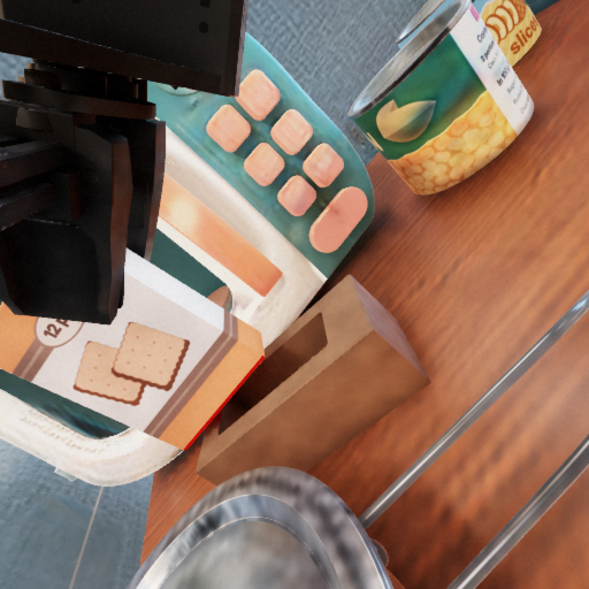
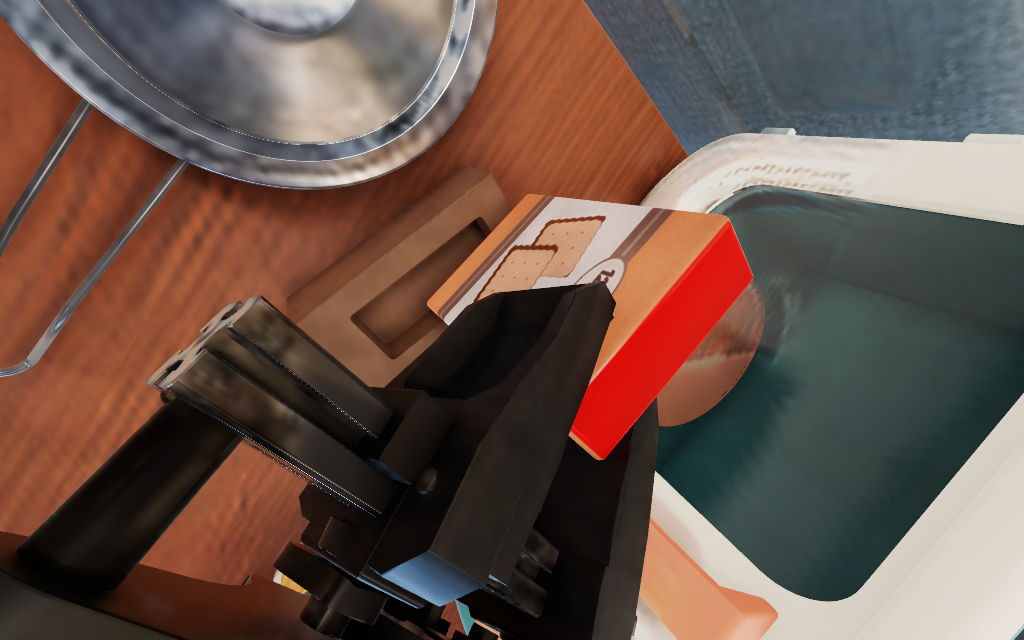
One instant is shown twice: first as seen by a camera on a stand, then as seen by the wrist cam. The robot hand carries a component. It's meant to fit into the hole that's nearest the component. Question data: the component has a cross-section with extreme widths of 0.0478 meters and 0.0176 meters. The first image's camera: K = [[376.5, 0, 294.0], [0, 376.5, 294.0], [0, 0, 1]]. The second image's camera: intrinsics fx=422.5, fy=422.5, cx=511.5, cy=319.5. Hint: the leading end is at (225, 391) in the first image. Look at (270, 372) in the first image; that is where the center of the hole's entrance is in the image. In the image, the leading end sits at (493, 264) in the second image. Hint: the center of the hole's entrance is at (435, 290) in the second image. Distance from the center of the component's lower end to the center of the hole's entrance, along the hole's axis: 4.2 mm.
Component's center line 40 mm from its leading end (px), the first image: (124, 337)
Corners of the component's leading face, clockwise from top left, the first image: (263, 332), (267, 357), (186, 453), (190, 419)
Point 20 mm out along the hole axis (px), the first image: (225, 339)
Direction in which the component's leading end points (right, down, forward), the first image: [0.77, 0.54, 0.36]
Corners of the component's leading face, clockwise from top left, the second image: (526, 191), (555, 231), (461, 335), (423, 302)
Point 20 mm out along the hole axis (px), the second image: (455, 314)
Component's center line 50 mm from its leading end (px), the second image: (587, 308)
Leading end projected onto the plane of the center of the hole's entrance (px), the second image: (488, 261)
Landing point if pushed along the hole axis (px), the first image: (234, 397)
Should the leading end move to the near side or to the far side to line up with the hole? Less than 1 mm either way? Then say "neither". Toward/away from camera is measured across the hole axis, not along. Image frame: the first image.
Near side
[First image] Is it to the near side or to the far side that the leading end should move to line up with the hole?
Near side
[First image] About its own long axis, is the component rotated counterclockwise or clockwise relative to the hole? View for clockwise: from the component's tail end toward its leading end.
Counterclockwise
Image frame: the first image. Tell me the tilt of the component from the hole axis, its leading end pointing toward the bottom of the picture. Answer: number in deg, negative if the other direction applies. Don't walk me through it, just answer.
-6
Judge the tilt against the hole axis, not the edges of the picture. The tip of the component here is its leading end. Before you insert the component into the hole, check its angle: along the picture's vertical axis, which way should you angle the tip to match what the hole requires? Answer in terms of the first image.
Down
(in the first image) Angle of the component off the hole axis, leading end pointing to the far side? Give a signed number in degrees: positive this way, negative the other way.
0
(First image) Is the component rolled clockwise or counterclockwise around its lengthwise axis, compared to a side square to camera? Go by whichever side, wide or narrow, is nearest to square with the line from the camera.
Clockwise
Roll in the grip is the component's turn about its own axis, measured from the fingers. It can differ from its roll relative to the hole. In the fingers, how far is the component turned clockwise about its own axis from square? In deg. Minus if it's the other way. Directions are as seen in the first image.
-6
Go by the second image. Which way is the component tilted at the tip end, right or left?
Left
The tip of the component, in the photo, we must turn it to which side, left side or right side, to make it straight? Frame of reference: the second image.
right
